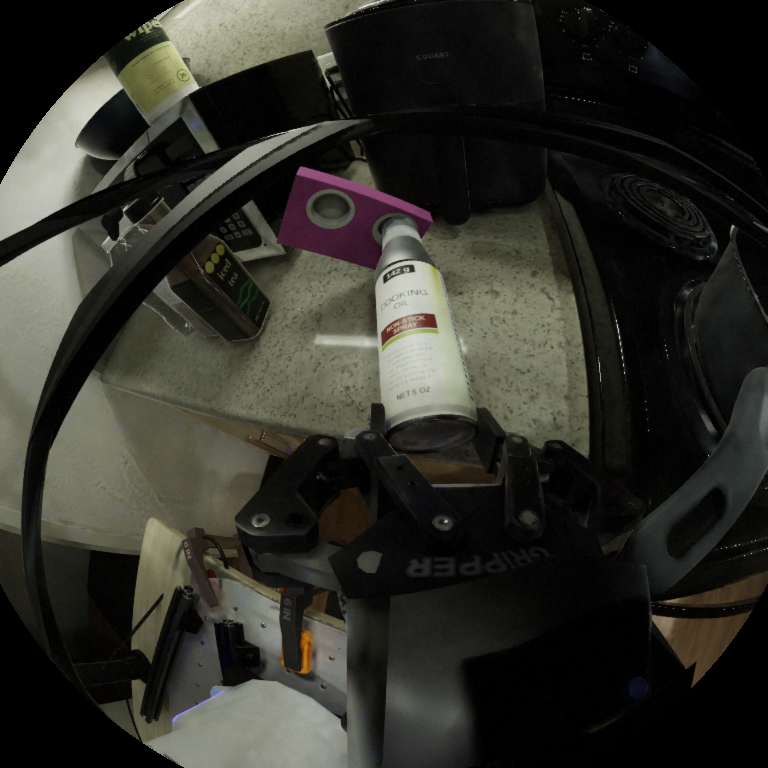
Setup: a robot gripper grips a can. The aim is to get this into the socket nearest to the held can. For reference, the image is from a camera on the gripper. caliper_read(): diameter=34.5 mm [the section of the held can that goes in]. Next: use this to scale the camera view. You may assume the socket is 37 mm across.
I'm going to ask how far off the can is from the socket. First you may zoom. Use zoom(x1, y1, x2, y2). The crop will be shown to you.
zoom(340, 180, 480, 320)
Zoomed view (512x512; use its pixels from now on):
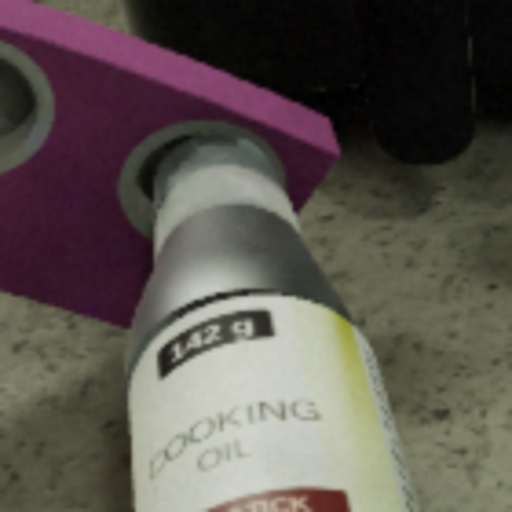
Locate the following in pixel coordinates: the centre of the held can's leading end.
(215, 184)
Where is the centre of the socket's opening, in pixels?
(202, 189)
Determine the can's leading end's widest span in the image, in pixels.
124
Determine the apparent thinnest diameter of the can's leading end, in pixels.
102
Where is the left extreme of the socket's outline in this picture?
(135, 197)
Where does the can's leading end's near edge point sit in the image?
(208, 131)
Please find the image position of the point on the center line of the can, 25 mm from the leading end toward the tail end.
(224, 231)
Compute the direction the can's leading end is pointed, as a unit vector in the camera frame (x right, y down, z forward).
[-0.05, -0.86, 0.51]
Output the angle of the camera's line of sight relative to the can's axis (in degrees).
30
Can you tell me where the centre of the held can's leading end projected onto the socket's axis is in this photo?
(203, 191)
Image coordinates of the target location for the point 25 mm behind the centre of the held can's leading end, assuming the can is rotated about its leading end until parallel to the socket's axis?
(222, 237)
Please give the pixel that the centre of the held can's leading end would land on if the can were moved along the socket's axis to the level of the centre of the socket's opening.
(215, 182)
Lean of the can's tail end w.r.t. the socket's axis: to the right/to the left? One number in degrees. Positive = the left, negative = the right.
-1
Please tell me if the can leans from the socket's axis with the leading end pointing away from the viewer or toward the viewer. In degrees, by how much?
4° away
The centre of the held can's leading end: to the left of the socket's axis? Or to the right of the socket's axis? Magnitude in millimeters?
3.5 mm right
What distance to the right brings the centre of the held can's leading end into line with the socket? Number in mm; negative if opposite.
-3.5
